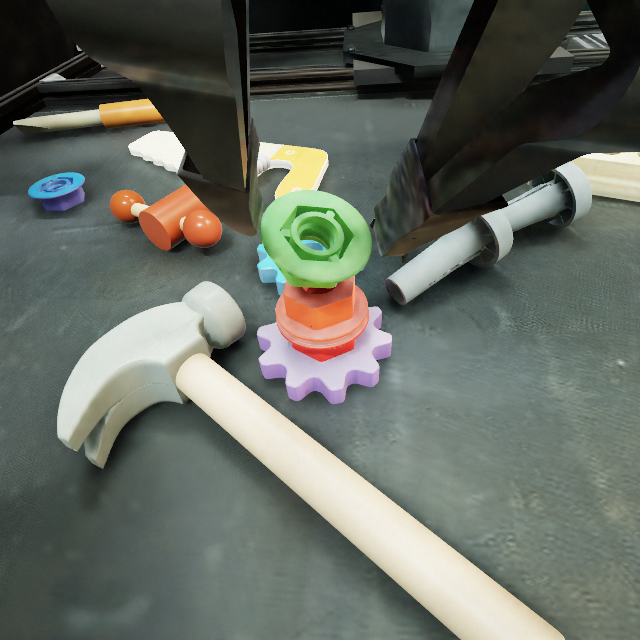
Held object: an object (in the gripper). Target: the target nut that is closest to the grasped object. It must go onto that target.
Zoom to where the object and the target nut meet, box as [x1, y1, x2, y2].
[240, 190, 380, 330]
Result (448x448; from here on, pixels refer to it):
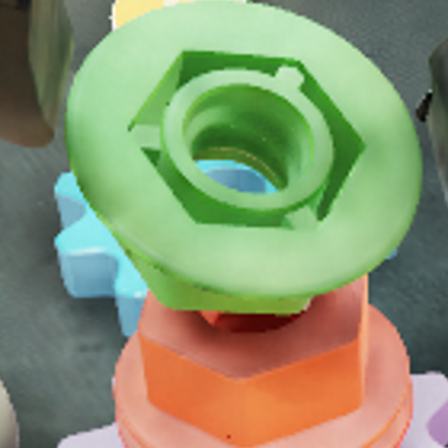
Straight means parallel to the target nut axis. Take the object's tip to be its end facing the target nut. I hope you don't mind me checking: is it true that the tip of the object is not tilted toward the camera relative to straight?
Yes
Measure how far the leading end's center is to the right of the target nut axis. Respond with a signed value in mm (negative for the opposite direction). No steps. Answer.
-2
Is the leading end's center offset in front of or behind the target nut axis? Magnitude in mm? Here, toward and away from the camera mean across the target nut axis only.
In front, 2 mm
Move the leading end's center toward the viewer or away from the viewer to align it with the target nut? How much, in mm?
Away, 2 mm
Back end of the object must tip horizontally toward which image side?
Left
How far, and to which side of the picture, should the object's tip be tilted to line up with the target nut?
14.7° to the right
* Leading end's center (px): (224, 211)
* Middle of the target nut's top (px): (254, 293)
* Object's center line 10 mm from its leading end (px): (244, 152)
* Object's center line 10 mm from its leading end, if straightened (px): (215, 128)
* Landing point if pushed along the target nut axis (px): (234, 305)
